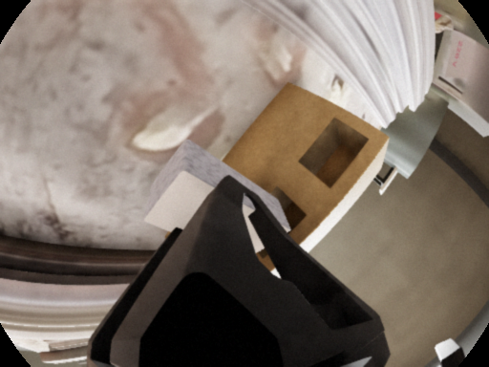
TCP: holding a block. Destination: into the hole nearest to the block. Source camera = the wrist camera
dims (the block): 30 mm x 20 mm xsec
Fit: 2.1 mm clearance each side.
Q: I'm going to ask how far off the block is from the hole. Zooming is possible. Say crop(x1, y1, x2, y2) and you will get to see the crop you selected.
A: crop(110, 150, 320, 360)
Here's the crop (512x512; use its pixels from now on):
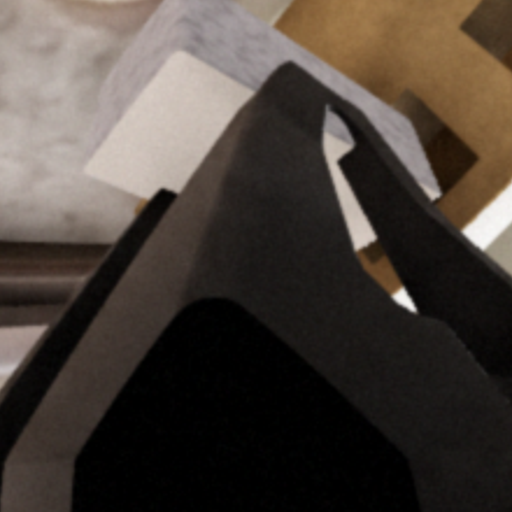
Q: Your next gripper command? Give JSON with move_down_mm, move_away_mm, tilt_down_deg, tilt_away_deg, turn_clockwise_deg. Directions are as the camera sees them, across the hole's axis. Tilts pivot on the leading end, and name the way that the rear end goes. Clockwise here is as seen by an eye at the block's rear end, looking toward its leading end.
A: {"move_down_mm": -4.5, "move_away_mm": -0.9, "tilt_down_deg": 13, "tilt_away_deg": -16, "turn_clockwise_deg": -13}
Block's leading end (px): (374, 194)
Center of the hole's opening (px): (391, 176)
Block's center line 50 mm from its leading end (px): (171, 93)
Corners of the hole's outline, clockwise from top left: (407, 86), (480, 158), (373, 265), (314, 190)
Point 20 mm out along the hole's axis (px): (346, 168)
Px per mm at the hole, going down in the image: 4.4
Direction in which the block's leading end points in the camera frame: [0.70, 0.45, 0.56]
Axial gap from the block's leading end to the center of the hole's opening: 5.2 mm
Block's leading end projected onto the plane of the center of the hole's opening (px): (385, 195)
